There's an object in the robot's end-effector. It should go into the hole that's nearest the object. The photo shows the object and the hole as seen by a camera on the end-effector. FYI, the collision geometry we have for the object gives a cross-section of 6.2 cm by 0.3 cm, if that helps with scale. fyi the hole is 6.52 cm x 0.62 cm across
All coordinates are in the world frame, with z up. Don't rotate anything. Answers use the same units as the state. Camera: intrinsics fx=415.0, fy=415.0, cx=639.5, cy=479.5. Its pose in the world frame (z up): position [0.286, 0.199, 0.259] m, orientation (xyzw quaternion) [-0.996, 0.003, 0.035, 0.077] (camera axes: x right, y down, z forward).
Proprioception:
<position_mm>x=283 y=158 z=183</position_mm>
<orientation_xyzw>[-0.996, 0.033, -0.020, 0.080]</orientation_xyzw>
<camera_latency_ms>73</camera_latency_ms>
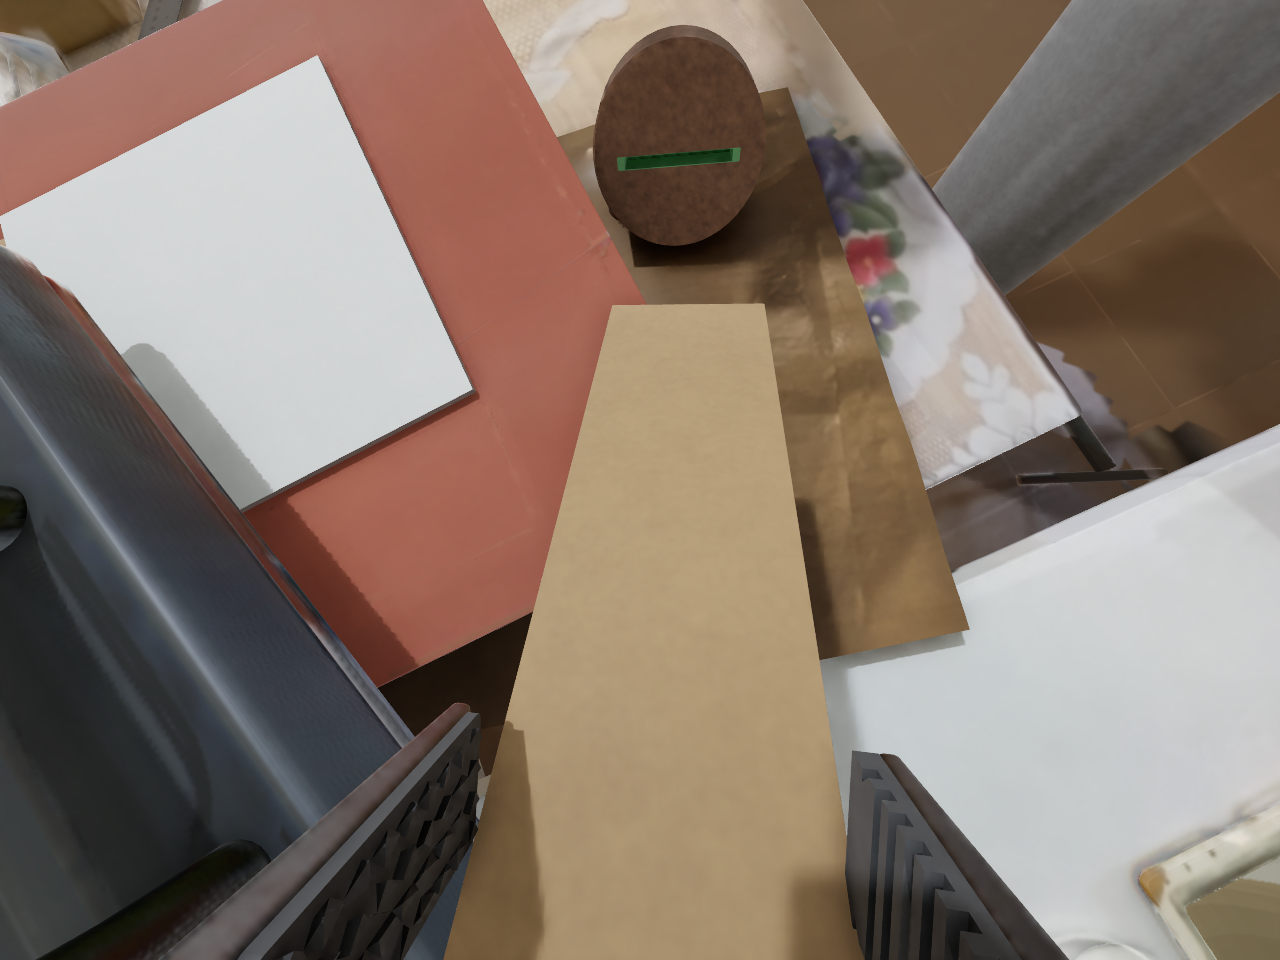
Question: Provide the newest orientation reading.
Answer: [-0.996, 0.033, -0.020, 0.080]

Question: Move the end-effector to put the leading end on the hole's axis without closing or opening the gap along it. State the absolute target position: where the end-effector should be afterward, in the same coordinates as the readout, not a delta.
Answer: x=283 y=158 z=183

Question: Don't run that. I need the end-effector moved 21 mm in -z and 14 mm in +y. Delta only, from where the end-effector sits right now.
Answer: x=0 y=14 z=-21
